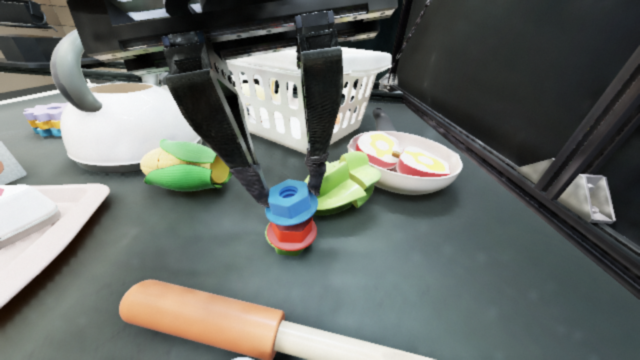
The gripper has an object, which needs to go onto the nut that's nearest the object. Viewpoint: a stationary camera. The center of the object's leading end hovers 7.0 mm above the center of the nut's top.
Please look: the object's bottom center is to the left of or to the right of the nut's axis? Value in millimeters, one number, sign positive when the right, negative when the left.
0
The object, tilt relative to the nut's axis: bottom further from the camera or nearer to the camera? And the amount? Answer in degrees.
1° further
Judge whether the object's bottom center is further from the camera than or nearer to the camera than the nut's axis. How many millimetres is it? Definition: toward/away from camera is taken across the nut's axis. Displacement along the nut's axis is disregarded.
3 mm further
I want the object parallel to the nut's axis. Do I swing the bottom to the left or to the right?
left
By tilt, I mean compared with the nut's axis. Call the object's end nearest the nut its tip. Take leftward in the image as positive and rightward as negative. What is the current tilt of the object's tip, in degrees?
-11°
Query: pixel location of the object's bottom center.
[292, 206]
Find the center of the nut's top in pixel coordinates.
[292, 217]
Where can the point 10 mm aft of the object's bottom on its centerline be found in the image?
[289, 195]
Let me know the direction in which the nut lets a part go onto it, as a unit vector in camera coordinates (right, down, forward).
[-0.07, 0.83, 0.55]
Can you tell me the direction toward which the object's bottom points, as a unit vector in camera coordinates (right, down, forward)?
[0.12, 0.81, 0.57]
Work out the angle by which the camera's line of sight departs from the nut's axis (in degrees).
46
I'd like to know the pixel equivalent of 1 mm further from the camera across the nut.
1.1
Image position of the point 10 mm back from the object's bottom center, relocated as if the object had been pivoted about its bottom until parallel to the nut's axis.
[292, 194]
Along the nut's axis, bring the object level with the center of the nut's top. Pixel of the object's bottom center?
[292, 214]
